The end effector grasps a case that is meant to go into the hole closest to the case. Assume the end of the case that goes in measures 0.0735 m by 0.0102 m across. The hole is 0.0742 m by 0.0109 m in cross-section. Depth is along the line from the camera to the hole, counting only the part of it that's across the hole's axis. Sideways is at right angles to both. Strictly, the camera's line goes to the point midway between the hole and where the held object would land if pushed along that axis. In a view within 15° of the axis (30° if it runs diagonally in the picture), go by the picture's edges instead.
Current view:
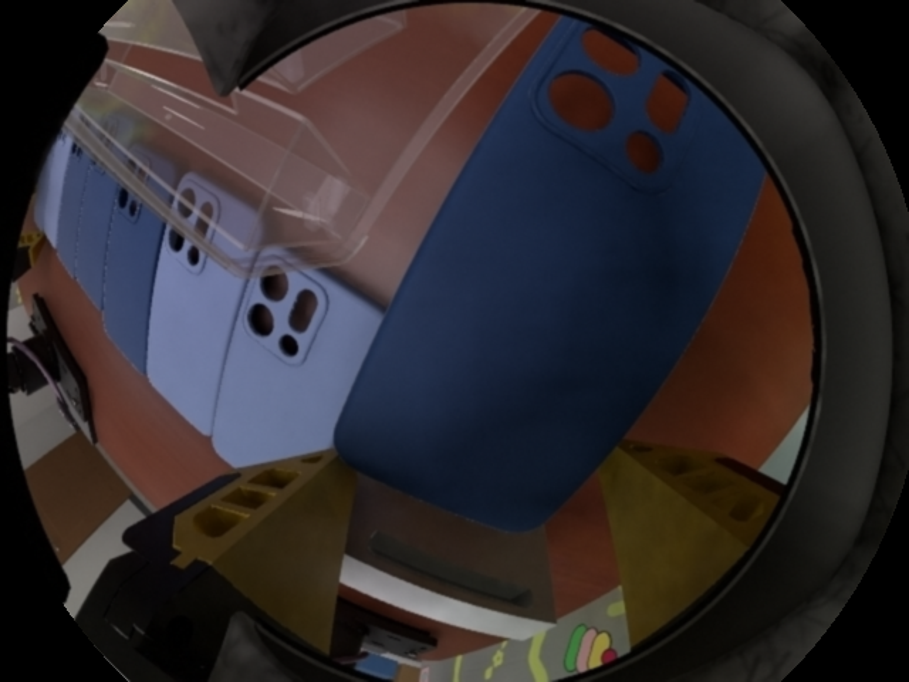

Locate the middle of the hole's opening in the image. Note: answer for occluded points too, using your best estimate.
[458, 577]
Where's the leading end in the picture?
[433, 497]
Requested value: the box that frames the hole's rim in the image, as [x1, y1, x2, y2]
[368, 531, 532, 607]
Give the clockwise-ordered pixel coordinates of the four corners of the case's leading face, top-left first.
[349, 446], [512, 517], [514, 538], [338, 465]
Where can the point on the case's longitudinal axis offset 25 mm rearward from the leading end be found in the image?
[472, 444]
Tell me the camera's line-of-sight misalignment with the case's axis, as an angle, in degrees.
48.1°
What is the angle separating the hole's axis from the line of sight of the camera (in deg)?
41.0°
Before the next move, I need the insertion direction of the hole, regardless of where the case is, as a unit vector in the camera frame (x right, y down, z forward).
[-0.52, 0.79, 0.31]
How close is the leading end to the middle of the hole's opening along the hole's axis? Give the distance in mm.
29.2 mm
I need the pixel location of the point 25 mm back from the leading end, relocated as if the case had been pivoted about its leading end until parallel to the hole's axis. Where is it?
[476, 448]
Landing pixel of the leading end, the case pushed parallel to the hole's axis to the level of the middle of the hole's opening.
[395, 537]
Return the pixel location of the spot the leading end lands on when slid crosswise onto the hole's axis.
[505, 543]
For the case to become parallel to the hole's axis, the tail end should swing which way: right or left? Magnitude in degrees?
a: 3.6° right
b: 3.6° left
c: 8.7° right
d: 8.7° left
a
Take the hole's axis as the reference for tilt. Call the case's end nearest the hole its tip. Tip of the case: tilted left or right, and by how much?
Right by 3.6°
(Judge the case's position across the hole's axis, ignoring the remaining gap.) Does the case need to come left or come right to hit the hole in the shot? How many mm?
Right, 27.4 mm
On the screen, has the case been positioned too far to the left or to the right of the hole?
It has been positioned too far to the left.
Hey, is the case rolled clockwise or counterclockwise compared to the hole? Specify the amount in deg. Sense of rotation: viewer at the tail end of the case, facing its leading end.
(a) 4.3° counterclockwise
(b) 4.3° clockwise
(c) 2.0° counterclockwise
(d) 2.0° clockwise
c
